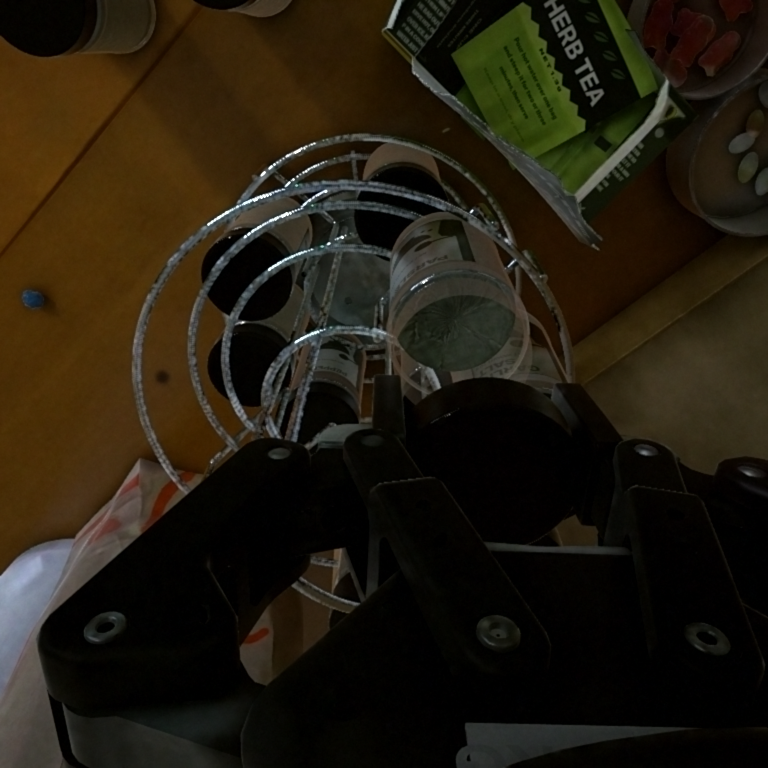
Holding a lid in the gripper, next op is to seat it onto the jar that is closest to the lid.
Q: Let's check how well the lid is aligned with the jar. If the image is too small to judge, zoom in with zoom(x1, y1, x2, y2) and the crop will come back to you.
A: zoom(250, 180, 710, 640)
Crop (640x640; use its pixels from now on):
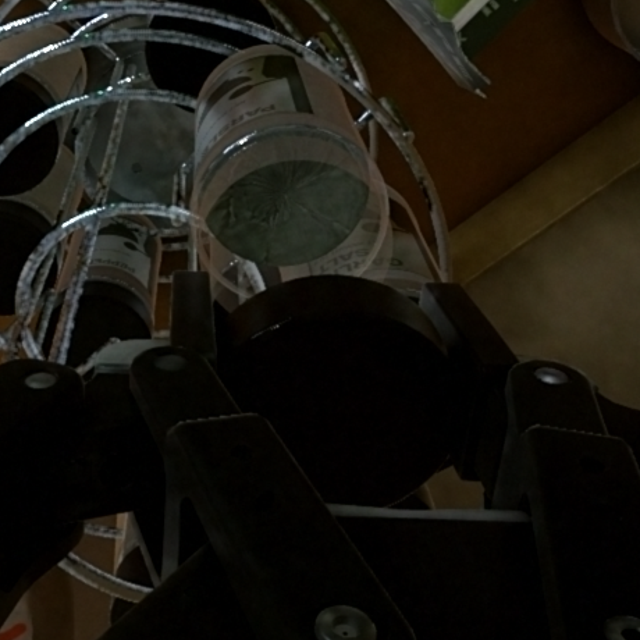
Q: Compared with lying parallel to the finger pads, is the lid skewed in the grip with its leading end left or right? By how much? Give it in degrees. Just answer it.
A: Right, 0.6°
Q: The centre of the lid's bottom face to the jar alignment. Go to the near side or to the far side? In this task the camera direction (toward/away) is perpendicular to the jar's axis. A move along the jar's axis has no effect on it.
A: Near side
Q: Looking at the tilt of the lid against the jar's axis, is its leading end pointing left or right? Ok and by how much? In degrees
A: Left, 0.2°
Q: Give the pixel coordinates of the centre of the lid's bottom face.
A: (321, 381)
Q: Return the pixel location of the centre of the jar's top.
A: (289, 221)
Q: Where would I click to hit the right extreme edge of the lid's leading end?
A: (446, 358)
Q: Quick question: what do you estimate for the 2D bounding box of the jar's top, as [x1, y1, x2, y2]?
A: [190, 126, 389, 307]
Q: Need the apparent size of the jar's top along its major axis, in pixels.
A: 199 px
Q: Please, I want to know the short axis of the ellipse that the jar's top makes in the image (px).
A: 178 px
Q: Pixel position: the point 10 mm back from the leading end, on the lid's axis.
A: (328, 415)
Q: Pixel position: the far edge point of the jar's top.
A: (306, 305)
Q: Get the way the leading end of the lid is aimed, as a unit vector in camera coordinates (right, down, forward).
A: [0.02, -0.49, 0.87]
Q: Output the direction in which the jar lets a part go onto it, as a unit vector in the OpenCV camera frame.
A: [0.02, -0.48, 0.88]
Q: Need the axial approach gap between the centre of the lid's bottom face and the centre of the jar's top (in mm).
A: 45 mm
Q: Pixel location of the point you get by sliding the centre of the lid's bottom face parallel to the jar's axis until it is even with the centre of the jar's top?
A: (299, 266)
